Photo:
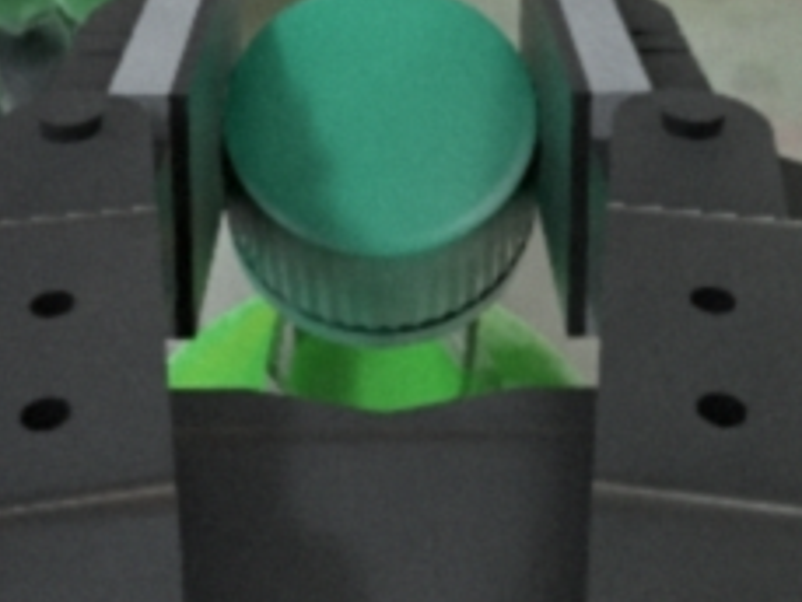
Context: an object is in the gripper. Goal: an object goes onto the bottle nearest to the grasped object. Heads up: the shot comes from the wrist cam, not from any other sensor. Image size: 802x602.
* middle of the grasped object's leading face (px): (380, 194)
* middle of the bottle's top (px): (373, 342)
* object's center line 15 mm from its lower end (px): (380, 110)
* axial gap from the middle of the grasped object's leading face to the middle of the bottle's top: 35.3 mm
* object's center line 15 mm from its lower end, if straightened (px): (383, 105)
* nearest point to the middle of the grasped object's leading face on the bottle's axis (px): (378, 169)
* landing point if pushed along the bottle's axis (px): (376, 367)
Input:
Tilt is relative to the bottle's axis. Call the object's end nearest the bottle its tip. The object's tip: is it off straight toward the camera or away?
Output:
Away, by 2°.
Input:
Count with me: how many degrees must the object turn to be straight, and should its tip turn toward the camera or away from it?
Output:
2 degrees, toward the camera.
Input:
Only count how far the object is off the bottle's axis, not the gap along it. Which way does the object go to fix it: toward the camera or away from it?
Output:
Away from the camera, 3.0 mm.
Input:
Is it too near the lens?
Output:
Yes
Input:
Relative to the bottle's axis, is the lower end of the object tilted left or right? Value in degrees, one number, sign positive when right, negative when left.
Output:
1
